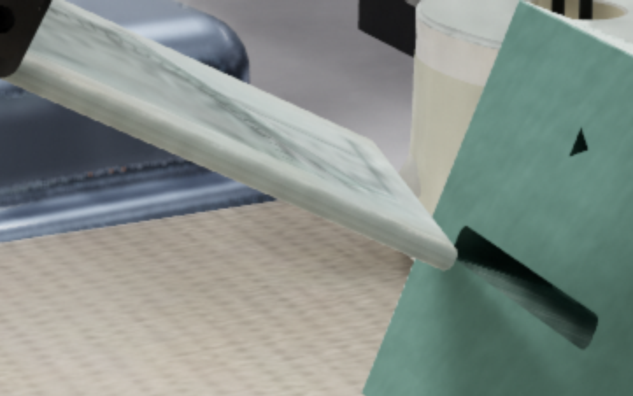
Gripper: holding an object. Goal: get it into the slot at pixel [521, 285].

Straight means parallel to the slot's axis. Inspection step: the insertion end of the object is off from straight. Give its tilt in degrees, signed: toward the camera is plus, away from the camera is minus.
2°

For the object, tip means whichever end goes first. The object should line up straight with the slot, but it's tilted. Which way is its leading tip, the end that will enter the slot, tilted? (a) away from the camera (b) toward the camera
b

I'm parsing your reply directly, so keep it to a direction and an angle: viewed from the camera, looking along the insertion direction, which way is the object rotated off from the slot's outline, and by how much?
clockwise 8°

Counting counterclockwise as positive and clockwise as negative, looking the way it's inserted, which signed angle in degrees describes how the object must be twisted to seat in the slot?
8°

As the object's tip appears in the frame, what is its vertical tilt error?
Tip tilted down

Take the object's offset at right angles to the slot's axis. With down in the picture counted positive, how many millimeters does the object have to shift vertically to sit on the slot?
11.8 mm

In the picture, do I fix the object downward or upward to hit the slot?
Fix it downward in the picture.

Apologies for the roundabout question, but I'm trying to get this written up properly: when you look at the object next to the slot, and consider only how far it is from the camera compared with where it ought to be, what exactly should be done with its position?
Move it closer to the camera
